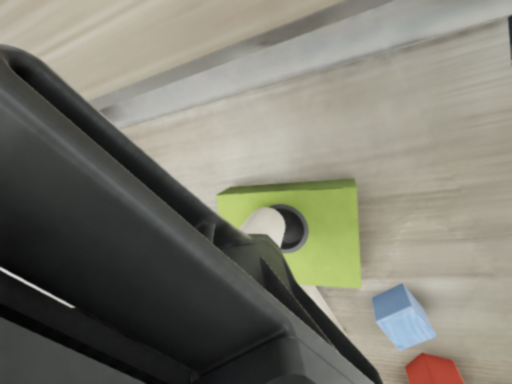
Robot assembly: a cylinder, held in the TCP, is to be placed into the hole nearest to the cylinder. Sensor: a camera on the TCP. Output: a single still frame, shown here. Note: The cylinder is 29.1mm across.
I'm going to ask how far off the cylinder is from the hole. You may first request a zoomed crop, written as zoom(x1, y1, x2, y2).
zoom(240, 150, 370, 280)
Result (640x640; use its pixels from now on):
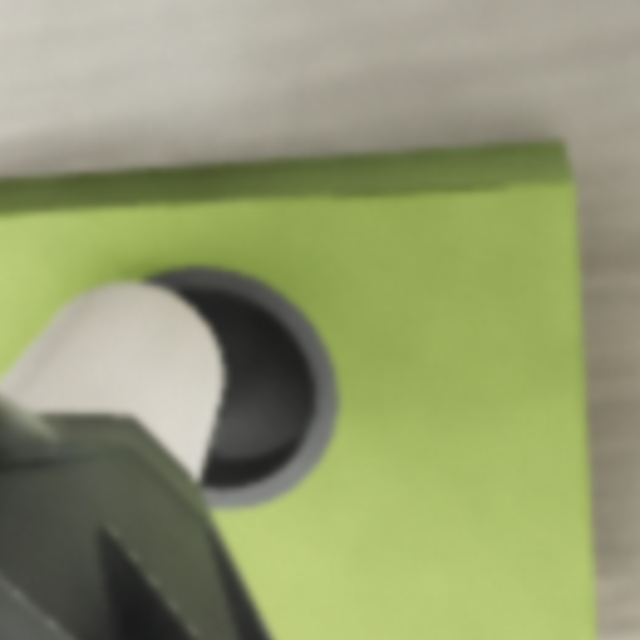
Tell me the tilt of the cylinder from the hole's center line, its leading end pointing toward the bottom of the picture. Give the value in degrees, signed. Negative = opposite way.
+5
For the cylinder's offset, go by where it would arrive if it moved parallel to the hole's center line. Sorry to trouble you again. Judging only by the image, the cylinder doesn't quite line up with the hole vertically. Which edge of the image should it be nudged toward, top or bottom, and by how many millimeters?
Bottom, 3.0 mm
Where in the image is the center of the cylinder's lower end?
[129, 372]
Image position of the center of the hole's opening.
[206, 390]
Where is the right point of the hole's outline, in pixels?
[315, 403]
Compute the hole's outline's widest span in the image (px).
218
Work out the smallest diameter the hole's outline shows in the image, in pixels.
194
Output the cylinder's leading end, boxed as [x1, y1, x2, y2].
[38, 281, 223, 460]
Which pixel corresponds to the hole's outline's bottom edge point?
[204, 488]
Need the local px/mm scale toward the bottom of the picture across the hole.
6.0
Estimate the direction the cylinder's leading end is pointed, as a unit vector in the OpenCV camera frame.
[0.19, -0.16, 0.97]
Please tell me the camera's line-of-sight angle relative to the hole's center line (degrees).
25
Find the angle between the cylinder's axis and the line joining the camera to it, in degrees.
19
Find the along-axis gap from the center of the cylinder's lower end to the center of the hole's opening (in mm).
3.5
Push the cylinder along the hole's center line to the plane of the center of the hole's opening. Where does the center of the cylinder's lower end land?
[135, 364]
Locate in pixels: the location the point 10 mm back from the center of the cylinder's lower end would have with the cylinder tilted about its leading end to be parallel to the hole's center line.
[111, 396]
